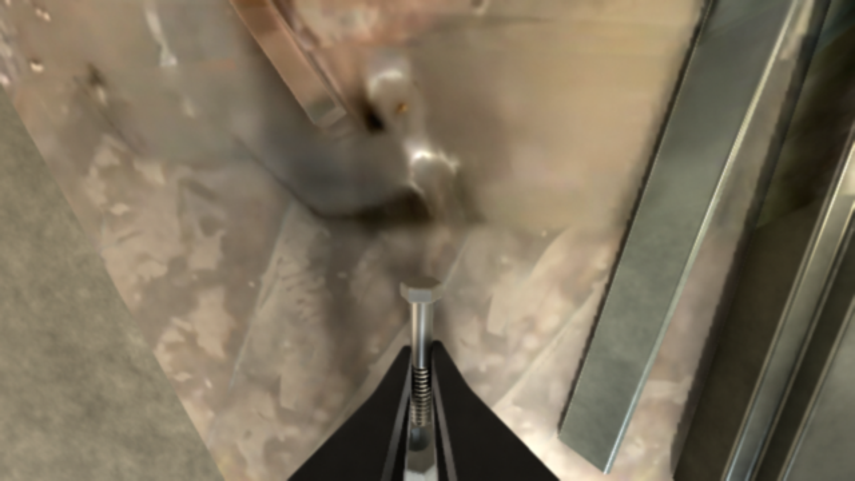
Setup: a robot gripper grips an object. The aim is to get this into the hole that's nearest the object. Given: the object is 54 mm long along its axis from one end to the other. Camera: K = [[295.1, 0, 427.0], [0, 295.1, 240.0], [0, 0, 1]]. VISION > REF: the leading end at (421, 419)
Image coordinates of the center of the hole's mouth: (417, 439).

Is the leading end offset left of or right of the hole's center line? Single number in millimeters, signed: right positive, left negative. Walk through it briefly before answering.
Leading end at (421, 419), hole at (417, 439)
Gap along the axis ≈ 8.3 mm
Pushed straight in, it lands at (423, 438)
Its miss has a component of 6.5 px right
Scale that way ≈ 2.64 px/mm
Offset = 6.5 / 2.64 = 2.5 mm
=> 2.5
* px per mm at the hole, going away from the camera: 2.2
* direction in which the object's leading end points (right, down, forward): [0.00, 0.98, 0.19]
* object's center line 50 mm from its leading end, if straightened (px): (408, 293)
